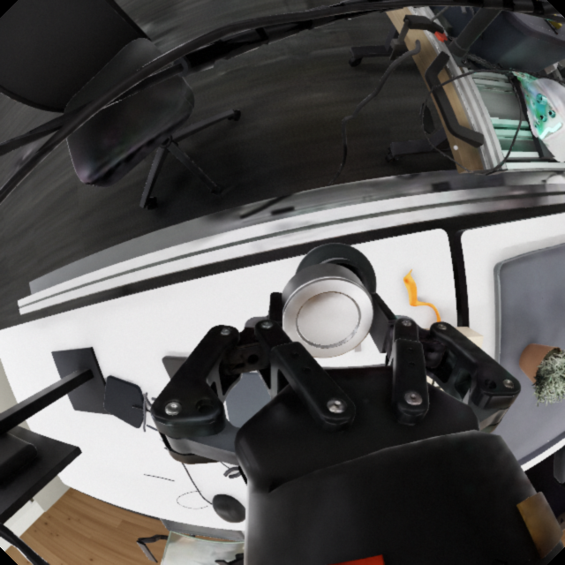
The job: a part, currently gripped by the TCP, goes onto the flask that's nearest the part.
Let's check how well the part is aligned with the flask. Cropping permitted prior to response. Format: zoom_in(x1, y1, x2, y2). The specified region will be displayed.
zoom_in(260, 160, 460, 360)
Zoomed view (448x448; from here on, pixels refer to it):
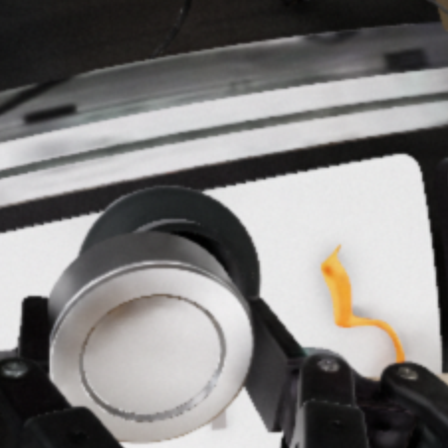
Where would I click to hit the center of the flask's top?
(180, 300)
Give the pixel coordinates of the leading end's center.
(141, 322)
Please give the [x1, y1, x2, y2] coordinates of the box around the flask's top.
[103, 222, 256, 374]
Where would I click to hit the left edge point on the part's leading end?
(43, 326)
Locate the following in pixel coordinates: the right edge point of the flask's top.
(256, 301)
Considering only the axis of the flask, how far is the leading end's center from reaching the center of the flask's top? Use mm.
Unclear from nearly end-on: roughly 0 to 16 mm. A side view would help.
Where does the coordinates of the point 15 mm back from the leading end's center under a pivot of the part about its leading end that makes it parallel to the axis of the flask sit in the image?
(143, 333)
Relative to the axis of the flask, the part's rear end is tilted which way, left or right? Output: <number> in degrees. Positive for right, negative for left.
7
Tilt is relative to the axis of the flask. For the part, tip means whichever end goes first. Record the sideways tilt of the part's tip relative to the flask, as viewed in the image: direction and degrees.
Left, 7°
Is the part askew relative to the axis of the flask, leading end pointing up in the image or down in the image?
Up
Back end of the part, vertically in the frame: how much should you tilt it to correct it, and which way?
16°, up
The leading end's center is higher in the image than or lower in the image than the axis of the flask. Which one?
Lower
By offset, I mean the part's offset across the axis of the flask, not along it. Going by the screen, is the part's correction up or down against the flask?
The correction is up on the screen.
